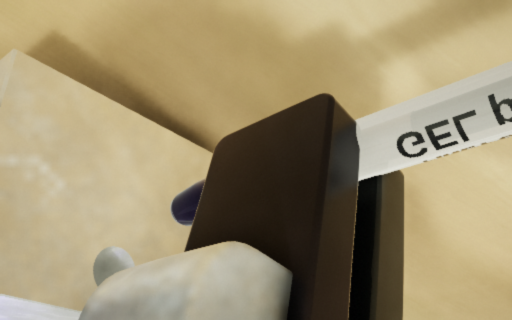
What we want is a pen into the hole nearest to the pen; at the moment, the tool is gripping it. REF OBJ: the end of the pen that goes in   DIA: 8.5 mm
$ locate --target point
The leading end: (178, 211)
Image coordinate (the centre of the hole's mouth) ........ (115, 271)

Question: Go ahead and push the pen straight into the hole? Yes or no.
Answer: No. Move the pen 7.3 mm toward the bottom of the picture and 3.6 mm away from the viewer. Then push it straight in.

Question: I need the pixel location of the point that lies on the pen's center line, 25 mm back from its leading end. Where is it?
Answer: (290, 173)

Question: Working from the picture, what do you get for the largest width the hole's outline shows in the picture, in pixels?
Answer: 51

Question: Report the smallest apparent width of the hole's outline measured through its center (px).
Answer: 42

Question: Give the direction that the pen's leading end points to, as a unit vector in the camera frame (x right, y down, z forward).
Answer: [-0.76, 0.28, 0.59]

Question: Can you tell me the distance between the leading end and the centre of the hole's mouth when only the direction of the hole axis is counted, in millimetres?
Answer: 27.3

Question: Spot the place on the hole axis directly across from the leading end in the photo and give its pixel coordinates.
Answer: (204, 246)

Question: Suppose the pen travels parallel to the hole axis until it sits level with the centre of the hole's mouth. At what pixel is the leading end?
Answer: (91, 242)

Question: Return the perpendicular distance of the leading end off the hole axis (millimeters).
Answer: 8.2
